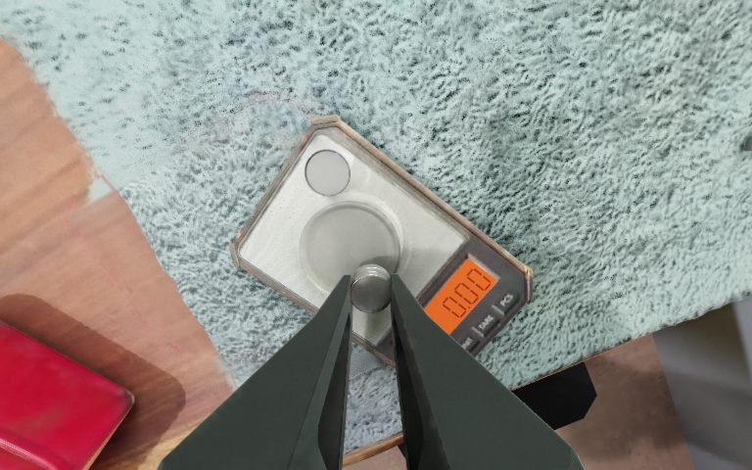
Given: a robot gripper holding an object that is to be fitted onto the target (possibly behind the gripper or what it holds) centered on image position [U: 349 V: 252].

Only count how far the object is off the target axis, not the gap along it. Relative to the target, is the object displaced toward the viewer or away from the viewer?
Away from the viewer
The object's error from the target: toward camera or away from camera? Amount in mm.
Away from camera, 9.1 mm.
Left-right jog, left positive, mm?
11.1 mm
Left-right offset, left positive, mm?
-11.1 mm
